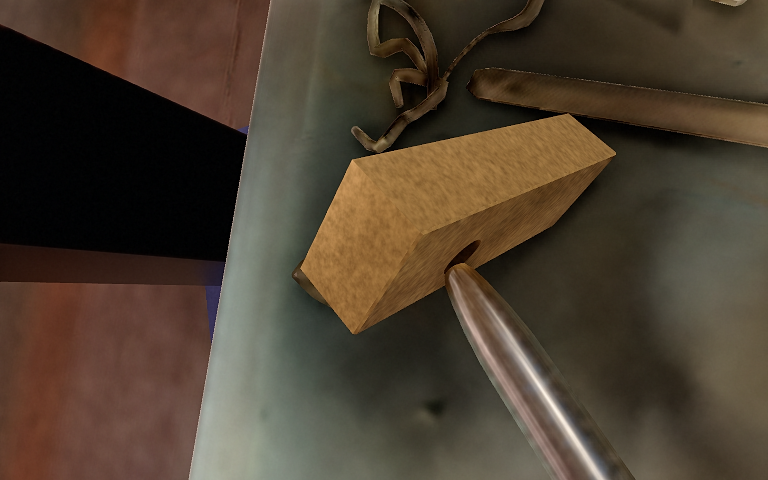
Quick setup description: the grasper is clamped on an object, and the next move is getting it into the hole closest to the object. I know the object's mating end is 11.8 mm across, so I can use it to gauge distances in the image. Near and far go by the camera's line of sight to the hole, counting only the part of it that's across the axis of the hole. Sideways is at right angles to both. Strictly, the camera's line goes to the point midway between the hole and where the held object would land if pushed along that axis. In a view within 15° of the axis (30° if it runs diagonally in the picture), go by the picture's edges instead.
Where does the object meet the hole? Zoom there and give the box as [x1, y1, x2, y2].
[390, 210, 580, 400]
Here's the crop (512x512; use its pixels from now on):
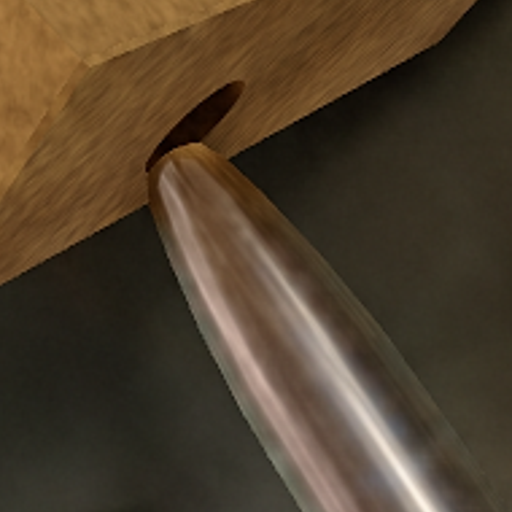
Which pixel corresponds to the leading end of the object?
(172, 159)
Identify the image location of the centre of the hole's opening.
(195, 127)
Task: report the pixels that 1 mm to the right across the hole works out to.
10.4
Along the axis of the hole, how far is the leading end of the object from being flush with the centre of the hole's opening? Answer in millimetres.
1 mm
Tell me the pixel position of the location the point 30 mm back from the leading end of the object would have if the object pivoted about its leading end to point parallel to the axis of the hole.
(398, 399)
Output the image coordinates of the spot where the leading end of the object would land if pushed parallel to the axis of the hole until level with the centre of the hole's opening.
(168, 155)
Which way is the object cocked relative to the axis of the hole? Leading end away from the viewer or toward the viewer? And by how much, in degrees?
Away, 11°
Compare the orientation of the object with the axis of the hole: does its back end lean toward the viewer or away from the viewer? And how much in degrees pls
Toward, 11°
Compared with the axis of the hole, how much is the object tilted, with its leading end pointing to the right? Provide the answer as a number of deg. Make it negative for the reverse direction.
+9
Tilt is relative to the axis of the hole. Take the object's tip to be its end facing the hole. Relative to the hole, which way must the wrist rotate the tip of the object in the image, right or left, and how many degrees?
Left, 9 degrees
